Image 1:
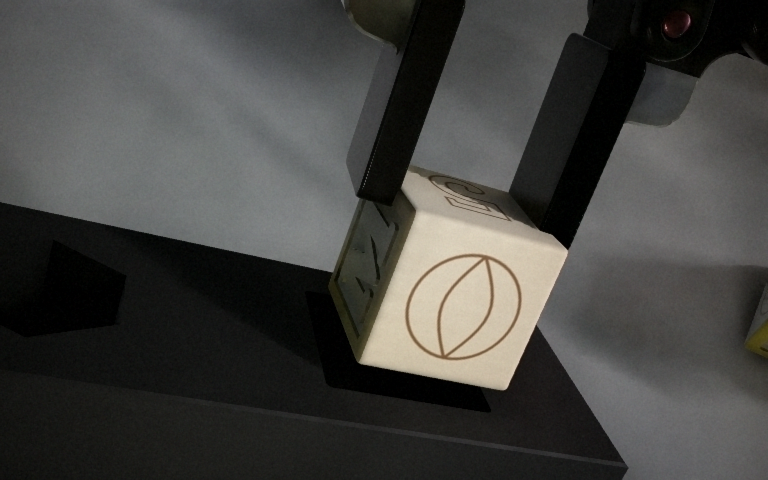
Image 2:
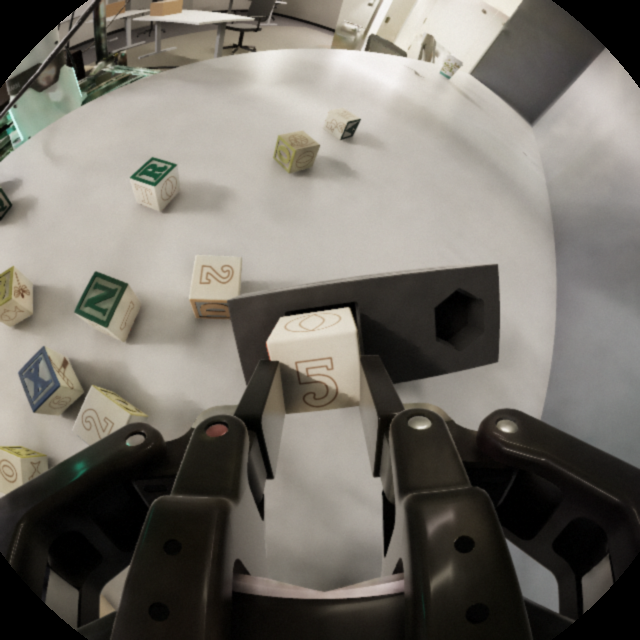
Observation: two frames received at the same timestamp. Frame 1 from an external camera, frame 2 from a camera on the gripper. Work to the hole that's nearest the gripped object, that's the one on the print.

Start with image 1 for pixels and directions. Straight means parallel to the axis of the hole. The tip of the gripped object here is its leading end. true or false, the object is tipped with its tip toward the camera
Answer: true

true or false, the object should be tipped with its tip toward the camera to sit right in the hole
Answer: false

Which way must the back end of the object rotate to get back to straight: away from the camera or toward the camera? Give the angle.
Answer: Toward the camera, 4°

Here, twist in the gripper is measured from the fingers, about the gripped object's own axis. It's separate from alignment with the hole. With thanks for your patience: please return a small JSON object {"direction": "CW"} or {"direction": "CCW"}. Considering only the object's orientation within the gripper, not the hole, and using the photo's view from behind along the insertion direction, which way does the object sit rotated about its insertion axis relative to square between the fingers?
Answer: {"direction": "CCW"}

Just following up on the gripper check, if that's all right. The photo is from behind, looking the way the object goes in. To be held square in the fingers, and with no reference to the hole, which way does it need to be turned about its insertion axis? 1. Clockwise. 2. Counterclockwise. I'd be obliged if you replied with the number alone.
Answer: 1

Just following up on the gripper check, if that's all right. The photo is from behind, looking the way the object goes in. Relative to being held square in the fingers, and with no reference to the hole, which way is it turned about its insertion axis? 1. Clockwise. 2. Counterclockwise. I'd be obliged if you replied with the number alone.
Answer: 2

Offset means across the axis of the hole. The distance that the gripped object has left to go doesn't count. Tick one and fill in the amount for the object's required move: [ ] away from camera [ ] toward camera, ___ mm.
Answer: Toward camera, 1.1 mm

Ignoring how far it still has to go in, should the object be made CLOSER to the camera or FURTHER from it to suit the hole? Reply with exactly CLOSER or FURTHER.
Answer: CLOSER

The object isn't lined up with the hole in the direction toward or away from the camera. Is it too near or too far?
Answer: Too far

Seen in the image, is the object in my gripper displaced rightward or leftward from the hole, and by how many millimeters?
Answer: Rightward, 2.5 mm

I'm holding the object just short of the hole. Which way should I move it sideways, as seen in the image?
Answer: Left.

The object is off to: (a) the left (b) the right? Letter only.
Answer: b
